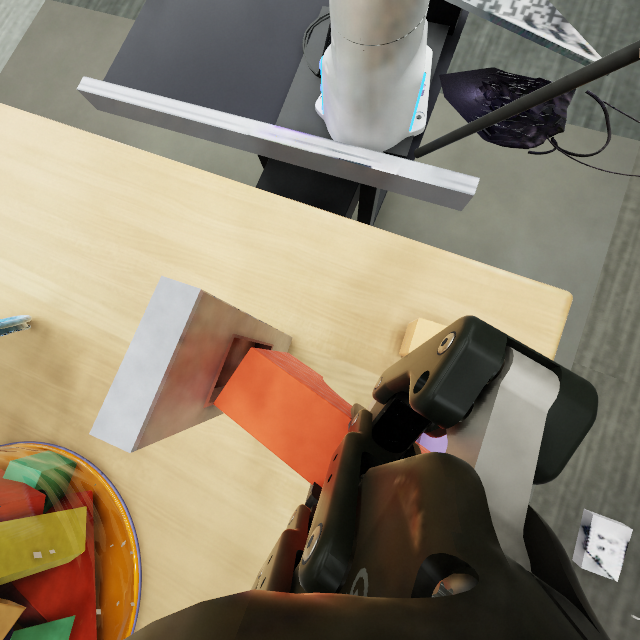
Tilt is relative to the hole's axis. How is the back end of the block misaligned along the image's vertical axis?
Tilted down
